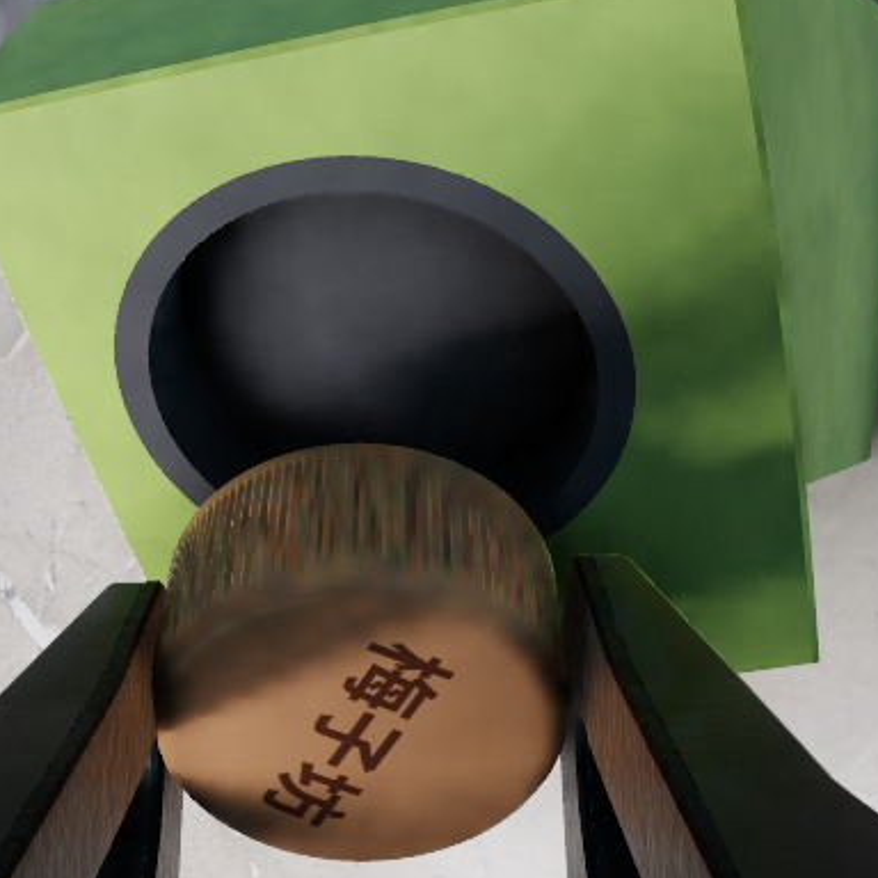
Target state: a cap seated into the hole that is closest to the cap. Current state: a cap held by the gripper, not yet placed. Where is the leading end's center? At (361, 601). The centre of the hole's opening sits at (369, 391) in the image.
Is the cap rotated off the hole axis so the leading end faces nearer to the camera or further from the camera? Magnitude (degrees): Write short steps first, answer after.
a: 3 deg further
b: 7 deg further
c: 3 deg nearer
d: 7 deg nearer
Leading end at (361, 601)
10 mm back along its center line: (359, 689)
If it were straight, that would be at (342, 698)
The difference has a component of 11.2 px nearer to the camera
At about 8.58 px/mm, that's 11.2 / 8.58 = 1.3 mm
Its rear end leans asin(1.3 / 10) = 7° that way, so its leading end points further from the camera
Answer: b
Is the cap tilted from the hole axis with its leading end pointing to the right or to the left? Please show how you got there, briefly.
Leading end at (361, 601)
10 mm back along its center line: (359, 689)
If it were straight, that would be at (342, 698)
The difference has a component of 14.6 px to the right
At about 13.9 px/mm, that's 14.6 / 13.9 = 1.1 mm
Its rear end leans asin(1.1 / 10) = 6° that way, so its leading end points to the left
Answer: left
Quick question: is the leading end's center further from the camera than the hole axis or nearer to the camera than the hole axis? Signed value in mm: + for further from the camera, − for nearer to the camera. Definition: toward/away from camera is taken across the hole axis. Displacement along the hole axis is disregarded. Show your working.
Leading end at (361, 601), hole at (369, 391)
Gap along the axis ≈ 4.3 mm
Pushed straight in, it lands at (369, 563)
Its miss has a component of 168.2 px further from the camera
Scale that way ≈ 9.73 px/mm
Offset = 168.2 / 9.73 = 17.3 mm
Answer: 17.3
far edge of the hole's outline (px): (338, 549)
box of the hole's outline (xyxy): [149, 191, 597, 554]
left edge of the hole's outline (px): (148, 344)
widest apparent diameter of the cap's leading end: 386 px
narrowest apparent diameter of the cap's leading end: 293 px
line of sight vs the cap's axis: 40 deg
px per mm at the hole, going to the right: 13.9
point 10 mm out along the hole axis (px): (349, 482)
